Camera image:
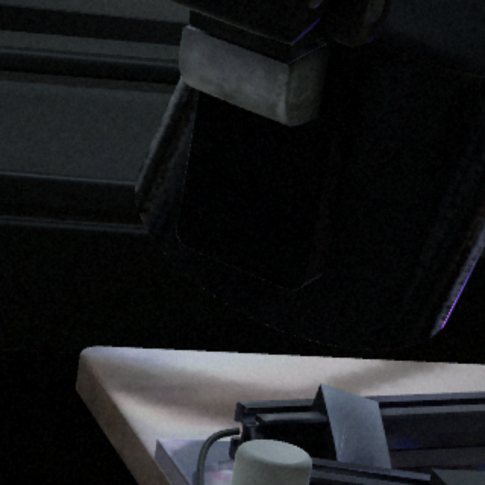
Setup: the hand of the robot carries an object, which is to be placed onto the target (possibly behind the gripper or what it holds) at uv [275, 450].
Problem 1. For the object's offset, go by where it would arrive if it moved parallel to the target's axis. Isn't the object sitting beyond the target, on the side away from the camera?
Yes
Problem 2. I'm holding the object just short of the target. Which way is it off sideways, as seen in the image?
Left.
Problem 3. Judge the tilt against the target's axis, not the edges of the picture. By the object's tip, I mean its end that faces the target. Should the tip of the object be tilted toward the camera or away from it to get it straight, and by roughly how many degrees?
Toward the camera, 15°
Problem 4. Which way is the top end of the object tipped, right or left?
It's tipped right.
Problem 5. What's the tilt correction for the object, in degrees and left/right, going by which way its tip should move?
14° right
